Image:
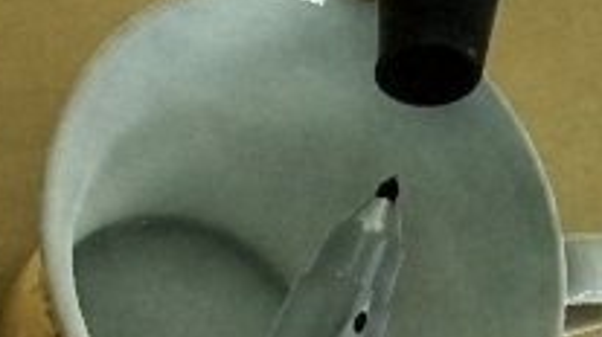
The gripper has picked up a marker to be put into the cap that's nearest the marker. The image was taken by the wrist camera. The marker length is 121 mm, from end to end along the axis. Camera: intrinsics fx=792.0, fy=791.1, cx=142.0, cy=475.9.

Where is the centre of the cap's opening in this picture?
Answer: (426, 75)
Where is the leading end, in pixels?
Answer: (395, 173)
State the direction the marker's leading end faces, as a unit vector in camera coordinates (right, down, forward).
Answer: [0.42, -0.88, 0.22]
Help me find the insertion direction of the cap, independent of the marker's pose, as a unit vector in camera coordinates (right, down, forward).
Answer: [0.24, -0.96, 0.14]
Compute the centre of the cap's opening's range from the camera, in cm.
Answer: 14.6 cm
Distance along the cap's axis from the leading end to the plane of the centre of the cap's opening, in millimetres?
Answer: 16 mm
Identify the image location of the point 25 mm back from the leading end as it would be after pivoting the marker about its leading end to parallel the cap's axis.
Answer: (363, 323)
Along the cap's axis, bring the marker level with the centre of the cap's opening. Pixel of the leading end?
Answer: (416, 80)
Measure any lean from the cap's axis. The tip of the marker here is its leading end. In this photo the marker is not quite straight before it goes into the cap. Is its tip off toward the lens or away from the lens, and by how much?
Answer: Away from the lens, 7°
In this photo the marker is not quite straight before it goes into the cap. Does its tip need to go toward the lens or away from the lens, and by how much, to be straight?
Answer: Toward the lens, 7°
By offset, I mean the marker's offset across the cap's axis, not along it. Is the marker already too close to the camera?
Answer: No
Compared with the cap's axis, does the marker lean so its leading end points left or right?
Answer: Right
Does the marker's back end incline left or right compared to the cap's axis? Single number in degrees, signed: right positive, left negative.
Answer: -9
